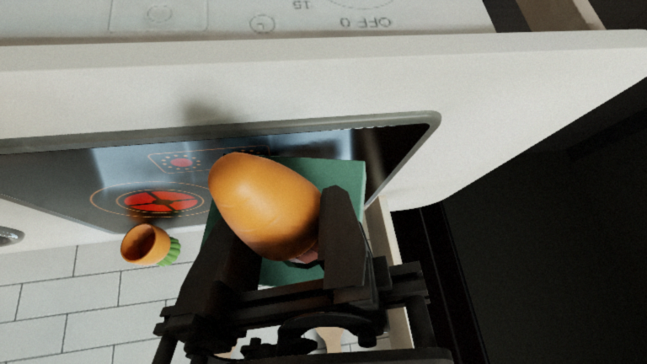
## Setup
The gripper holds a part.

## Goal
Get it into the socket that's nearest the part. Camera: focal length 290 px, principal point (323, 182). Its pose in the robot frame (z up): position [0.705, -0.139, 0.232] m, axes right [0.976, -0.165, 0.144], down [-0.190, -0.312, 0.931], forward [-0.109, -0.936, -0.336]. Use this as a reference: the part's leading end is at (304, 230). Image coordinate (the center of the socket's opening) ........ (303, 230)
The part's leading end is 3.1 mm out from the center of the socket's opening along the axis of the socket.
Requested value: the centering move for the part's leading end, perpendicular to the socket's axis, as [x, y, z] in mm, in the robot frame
[-1.3, 0.0, -1.1]
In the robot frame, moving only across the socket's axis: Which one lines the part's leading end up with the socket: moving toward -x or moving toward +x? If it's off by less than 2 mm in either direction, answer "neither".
neither
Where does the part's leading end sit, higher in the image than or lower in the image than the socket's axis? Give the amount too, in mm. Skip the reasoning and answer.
Lower, 0.9 mm
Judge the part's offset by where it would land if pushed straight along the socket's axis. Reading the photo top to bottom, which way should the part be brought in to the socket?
Toward the top
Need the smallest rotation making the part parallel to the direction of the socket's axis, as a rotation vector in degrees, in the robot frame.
[10, 0, -8]
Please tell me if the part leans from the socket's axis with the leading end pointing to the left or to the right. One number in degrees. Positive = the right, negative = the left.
9
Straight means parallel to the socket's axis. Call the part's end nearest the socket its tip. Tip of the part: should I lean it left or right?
Left.
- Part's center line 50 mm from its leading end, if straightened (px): (271, 208)
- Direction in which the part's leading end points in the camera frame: [0.31, 0.43, 0.85]
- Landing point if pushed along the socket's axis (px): (306, 231)
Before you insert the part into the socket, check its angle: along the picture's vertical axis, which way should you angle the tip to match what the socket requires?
Up
